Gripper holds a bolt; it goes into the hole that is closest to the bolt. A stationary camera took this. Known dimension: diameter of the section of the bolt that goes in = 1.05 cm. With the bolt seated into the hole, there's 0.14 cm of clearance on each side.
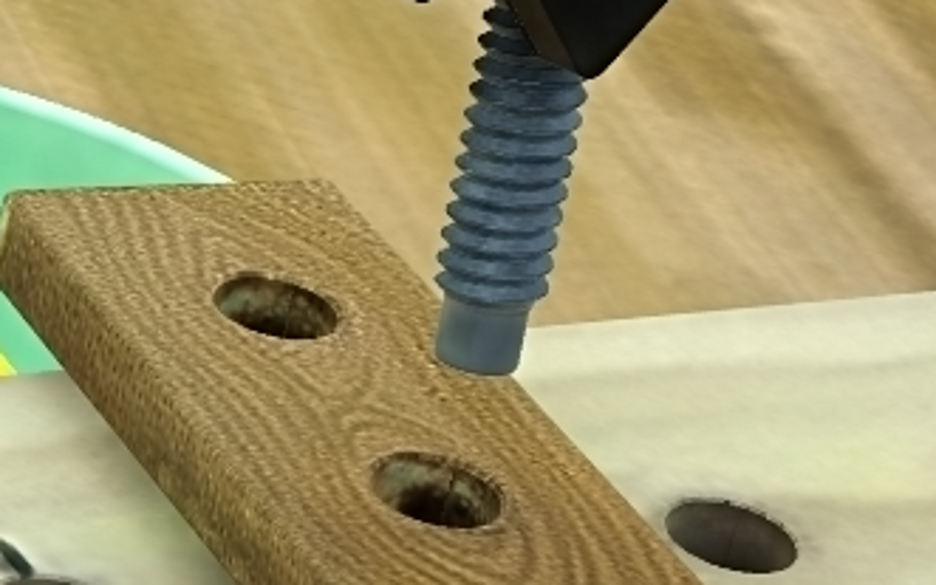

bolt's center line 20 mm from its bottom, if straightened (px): [523, 182]
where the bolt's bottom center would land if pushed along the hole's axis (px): [438, 498]
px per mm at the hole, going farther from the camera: 4.9
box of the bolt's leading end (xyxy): [432, 347, 517, 378]

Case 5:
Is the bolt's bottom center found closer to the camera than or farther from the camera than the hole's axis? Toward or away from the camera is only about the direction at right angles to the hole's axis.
closer

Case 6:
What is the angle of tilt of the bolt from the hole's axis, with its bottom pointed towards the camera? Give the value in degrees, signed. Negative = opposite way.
10

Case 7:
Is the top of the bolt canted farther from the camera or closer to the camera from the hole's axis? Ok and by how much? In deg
10 deg farther
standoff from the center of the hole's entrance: 15 mm
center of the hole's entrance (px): [436, 489]
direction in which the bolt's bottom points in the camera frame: [-0.17, 0.93, 0.33]
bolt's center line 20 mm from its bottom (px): [513, 167]
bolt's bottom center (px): [474, 363]
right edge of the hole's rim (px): [502, 507]

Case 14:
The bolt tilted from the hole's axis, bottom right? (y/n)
yes

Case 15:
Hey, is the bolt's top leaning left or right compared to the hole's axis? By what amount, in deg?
4 deg left
